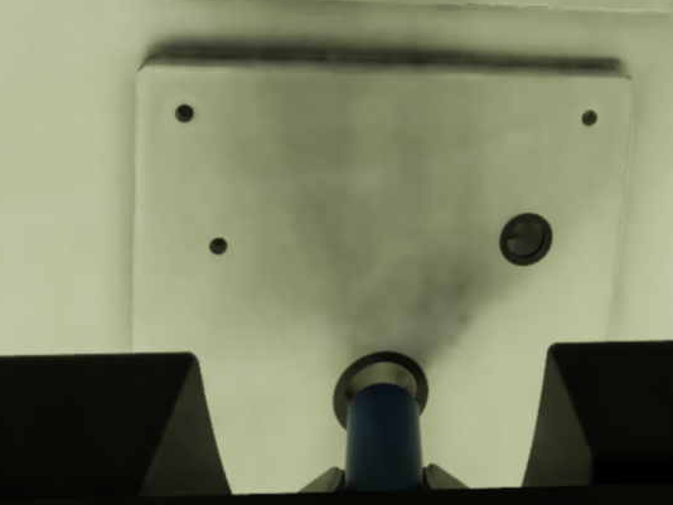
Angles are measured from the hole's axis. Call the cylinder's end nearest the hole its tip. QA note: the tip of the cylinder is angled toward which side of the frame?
Right
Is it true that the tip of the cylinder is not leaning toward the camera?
No
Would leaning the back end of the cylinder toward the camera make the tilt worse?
No
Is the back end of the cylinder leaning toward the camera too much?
No
